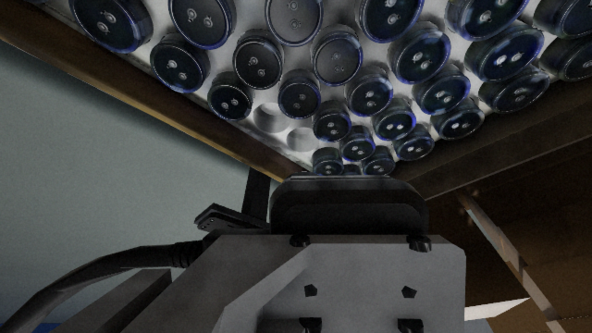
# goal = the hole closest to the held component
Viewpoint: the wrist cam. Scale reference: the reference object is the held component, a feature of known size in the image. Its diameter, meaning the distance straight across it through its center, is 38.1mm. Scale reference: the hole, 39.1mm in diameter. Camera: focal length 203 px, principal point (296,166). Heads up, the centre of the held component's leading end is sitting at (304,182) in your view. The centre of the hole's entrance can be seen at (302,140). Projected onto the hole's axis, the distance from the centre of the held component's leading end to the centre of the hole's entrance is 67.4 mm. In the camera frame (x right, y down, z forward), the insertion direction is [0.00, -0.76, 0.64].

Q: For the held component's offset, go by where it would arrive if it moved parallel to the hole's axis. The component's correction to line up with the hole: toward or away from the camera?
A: Away
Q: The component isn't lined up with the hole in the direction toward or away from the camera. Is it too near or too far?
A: Too near
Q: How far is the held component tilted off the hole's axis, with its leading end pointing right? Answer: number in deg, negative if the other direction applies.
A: 1
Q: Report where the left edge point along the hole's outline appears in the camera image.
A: (286,141)
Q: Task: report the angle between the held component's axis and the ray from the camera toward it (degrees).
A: 58 degrees
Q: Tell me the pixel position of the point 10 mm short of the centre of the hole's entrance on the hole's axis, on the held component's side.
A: (303,146)
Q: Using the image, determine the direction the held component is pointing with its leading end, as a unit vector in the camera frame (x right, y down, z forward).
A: [0.01, -0.80, 0.60]
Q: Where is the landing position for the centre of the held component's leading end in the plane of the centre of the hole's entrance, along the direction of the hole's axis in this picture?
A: (302,134)
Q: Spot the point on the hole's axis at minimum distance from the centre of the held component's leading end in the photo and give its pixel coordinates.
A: (304,188)
